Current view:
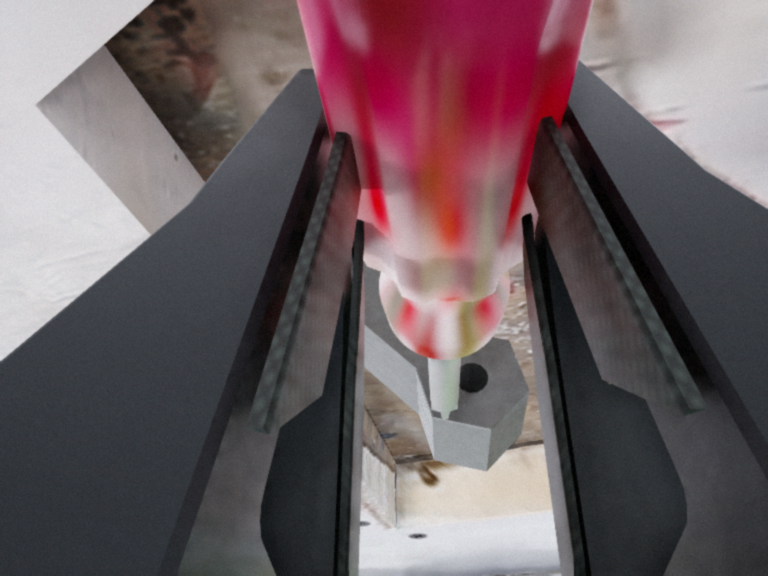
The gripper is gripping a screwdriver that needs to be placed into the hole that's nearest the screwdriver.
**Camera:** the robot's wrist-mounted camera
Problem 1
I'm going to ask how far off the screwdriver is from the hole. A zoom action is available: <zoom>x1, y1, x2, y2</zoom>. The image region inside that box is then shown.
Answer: <zoom>360, 340, 520, 500</zoom>
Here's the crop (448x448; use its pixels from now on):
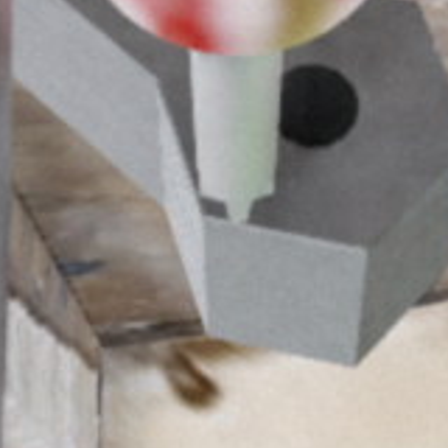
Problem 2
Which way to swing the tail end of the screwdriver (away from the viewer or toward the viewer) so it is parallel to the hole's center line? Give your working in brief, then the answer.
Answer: Leading end at [236, 196]
30 mm back along its center line: [236, 102]
If it were straight, that would be at [234, 28]
The difference has a component of 70.8 px toward the viewer
At about 12.9 px/mm, that's 70.8 / 12.9 = 5.5 mm
Its tail end leans asin(5.5 / 30) = 11° that way, so its leading end points away from the viewer
So: Away
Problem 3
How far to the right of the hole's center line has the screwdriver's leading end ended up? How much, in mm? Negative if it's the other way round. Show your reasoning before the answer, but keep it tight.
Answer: Leading end at [236, 196], hole at [312, 105]
Gap along the axis ≈ 1.5 mm
Pushed straight in, it lands at [236, 203]
Its miss has a component of 74.2 px to the left
Scale that way ≈ 12.26 px/mm
Offset = 74.2 / 12.26 = 6.1 mm
So: -6.1
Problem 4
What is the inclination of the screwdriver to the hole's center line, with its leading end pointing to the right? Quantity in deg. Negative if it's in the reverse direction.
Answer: -1
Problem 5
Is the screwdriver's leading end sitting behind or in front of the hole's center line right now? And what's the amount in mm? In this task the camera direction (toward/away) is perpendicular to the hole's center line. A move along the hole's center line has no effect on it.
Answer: 8.9 mm in front
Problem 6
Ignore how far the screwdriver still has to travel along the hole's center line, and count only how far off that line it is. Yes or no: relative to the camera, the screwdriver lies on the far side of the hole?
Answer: No
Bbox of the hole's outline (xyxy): [267, 64, 358, 147]
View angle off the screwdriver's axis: 12 degrees
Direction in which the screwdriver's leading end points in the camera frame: [0.06, 0.34, 0.94]
